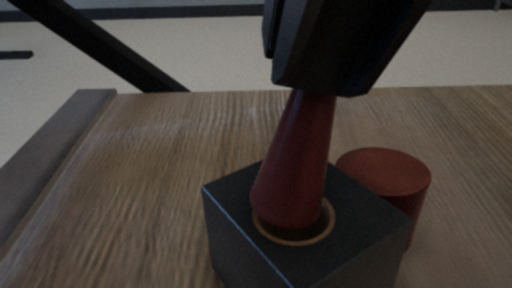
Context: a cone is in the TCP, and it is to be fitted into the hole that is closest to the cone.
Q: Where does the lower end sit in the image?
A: (284, 202)
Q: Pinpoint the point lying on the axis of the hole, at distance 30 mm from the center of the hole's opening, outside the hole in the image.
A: (296, 142)
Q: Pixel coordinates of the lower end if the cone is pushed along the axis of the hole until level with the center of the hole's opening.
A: (284, 213)
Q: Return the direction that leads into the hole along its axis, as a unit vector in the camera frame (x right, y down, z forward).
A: [0.02, 0.83, 0.55]
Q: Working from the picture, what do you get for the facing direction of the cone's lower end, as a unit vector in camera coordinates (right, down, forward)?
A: [-0.16, 0.83, 0.53]
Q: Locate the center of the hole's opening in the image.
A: (293, 213)
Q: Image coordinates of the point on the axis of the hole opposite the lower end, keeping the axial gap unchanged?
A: (293, 202)
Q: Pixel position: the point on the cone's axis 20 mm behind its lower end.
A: (297, 155)
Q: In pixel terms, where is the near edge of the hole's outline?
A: (292, 241)
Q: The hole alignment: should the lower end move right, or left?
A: right
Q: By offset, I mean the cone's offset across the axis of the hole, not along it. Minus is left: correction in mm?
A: 3.0 mm
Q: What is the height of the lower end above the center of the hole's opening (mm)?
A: 5.0
